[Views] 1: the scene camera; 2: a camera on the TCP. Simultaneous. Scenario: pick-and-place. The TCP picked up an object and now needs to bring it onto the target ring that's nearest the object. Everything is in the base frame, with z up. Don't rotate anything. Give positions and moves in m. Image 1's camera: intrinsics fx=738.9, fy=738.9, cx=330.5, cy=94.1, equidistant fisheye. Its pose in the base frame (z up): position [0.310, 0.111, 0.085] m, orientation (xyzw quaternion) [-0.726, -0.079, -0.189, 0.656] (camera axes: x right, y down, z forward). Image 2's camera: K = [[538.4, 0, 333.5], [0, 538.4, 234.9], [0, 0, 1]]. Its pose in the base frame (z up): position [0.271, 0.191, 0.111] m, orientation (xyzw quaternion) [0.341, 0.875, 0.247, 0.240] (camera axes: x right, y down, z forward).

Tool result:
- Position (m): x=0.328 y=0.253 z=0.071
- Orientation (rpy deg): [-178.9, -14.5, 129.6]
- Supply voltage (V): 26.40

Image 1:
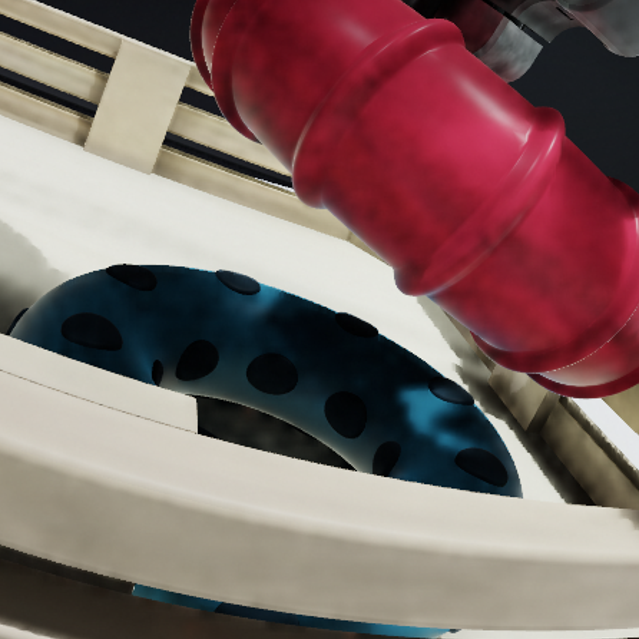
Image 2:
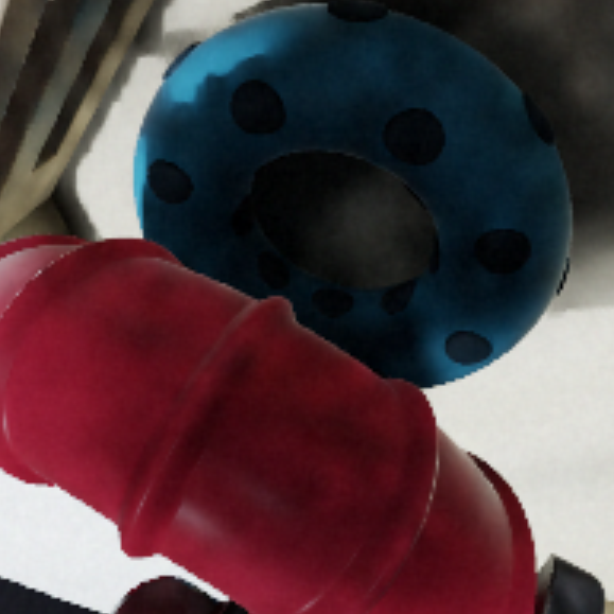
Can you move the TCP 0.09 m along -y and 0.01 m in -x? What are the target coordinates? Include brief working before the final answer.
Now at x=0.328 y=0.253 z=0.071
Move by x=-0.010 y=-0.090 z=0.000
x: 0.328 - 0.010 = 0.318
y: 0.253 - 0.090 = 0.163
z: 0.071 + 0.000 = 0.071
Answer: x=0.318 y=0.163 z=0.071
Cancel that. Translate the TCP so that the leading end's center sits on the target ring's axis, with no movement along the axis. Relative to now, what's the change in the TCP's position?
x=-0.005 y=-0.002 z=0.000
